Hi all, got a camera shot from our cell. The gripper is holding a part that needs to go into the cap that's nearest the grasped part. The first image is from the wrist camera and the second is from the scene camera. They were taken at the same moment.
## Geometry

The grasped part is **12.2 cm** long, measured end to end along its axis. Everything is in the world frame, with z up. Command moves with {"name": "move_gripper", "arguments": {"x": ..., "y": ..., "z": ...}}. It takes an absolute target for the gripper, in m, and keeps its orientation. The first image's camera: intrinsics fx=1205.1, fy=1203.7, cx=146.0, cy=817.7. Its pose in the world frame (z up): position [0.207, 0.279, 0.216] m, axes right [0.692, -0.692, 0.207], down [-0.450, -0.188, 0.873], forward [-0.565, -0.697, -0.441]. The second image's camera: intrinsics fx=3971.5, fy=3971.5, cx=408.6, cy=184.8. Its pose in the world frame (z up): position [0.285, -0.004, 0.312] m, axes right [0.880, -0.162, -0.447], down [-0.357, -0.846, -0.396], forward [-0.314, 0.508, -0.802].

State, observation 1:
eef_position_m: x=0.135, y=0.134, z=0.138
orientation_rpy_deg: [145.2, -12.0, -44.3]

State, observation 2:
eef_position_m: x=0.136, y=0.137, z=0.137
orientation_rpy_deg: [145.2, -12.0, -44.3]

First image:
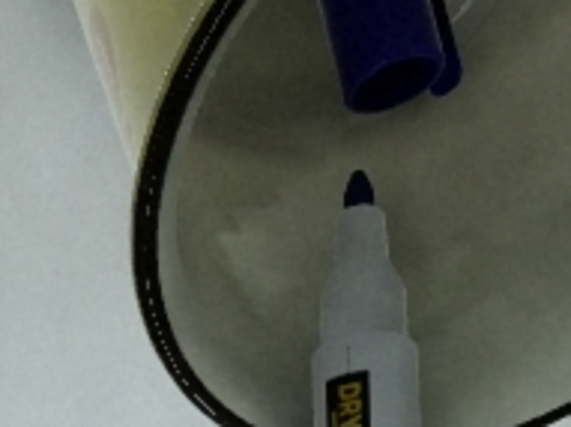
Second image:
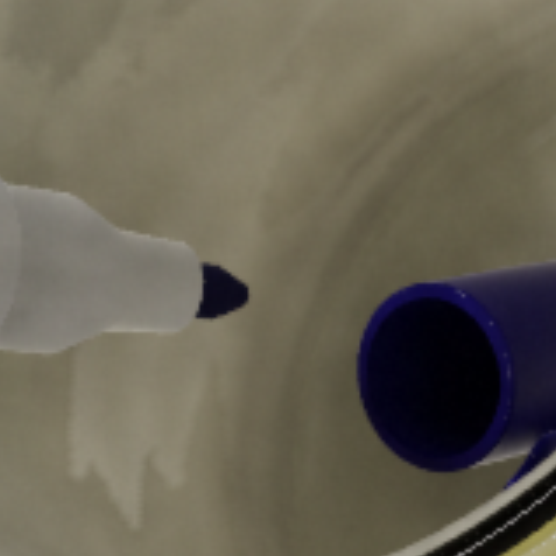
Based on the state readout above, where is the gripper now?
x=0.136, y=0.137, z=0.137
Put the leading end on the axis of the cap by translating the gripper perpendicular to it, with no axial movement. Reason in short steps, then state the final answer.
Now at x=0.136, y=0.137, z=0.137
Move by x=0.005, y=-0.010, z=-0.003
x: 0.136 + 0.005 = 0.141
y: 0.137 - 0.010 = 0.127
z: 0.137 - 0.003 = 0.134
Answer: {"name": "move_gripper", "arguments": {"x": 0.141, "y": 0.127, "z": 0.134}}
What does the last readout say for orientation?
[145.2, -12.0, -44.3]
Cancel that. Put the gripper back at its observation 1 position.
{"name": "move_gripper", "arguments": {"x": 0.135, "y": 0.134, "z": 0.138}}
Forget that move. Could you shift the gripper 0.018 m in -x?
{"name": "move_gripper", "arguments": {"x": 0.118, "y": 0.137, "z": 0.137}}
